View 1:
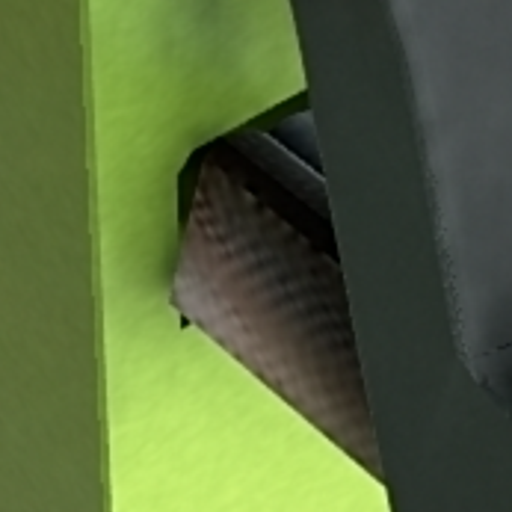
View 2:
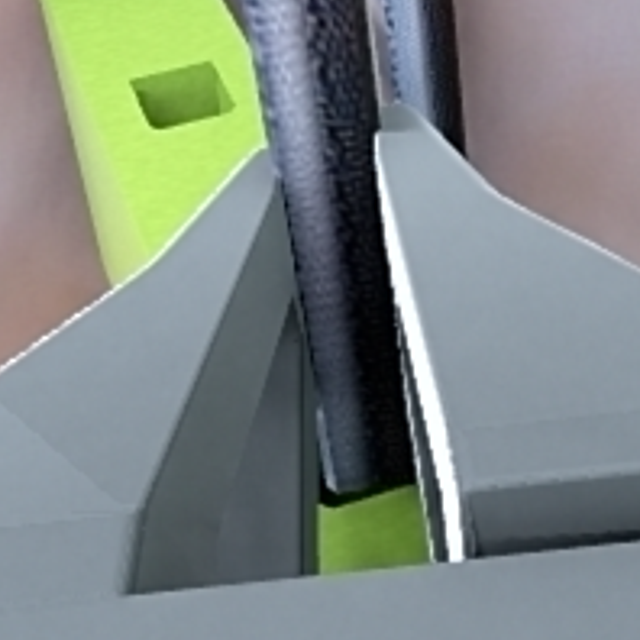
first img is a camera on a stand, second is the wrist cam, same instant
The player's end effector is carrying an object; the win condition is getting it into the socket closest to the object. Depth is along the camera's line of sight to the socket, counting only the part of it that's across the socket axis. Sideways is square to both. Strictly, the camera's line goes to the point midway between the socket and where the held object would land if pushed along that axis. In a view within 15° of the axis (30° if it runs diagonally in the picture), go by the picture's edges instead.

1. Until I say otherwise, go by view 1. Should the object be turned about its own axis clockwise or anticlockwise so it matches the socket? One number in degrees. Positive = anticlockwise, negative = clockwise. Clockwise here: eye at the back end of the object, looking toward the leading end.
16.5

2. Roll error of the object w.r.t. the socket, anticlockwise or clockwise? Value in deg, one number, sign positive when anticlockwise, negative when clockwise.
-16.5

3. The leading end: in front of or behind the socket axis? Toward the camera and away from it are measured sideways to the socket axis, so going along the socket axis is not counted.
in front

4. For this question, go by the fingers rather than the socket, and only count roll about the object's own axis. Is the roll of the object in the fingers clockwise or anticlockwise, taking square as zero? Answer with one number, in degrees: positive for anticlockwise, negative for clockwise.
-0.5

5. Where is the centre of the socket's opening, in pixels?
(255, 203)

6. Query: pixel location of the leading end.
(248, 203)

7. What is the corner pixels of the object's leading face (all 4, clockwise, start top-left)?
(208, 139), (328, 104), (286, 264), (168, 302)

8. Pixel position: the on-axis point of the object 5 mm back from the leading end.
(304, 251)

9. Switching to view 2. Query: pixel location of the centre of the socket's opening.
(355, 447)

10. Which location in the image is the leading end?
(374, 446)

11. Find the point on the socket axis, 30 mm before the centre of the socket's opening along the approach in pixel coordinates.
(319, 191)

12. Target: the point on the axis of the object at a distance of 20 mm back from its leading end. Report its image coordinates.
(350, 283)

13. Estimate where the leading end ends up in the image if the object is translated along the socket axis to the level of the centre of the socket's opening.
(375, 455)

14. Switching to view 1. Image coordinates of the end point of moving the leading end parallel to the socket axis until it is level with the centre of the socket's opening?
(235, 192)
